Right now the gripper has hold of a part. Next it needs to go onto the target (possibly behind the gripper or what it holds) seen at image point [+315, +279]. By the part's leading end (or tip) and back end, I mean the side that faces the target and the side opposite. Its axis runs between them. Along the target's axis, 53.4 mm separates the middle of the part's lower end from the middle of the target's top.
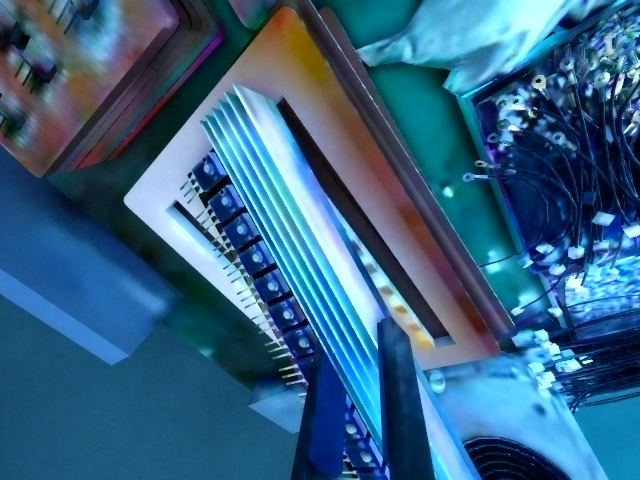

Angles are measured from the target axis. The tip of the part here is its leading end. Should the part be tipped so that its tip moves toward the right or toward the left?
Its tip should move toward the left.
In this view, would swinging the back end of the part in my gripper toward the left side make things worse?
Yes
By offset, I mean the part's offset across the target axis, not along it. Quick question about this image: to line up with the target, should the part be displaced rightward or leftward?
It should be displaced leftward.
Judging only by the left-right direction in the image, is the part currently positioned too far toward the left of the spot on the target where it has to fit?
No
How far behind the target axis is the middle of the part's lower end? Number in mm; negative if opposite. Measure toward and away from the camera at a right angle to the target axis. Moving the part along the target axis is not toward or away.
-18.3
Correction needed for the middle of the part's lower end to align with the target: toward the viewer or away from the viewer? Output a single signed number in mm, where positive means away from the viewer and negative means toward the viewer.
18.3
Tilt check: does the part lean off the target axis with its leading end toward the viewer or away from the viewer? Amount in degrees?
away, 15.2 degrees
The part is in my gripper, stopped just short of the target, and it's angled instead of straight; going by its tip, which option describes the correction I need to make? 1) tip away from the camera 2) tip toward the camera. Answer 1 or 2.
2
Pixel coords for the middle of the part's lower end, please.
(330, 321)
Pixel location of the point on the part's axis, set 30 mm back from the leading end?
(310, 349)
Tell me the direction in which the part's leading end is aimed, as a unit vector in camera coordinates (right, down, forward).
[0.41, -0.22, 0.89]
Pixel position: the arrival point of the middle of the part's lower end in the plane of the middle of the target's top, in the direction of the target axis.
(341, 269)
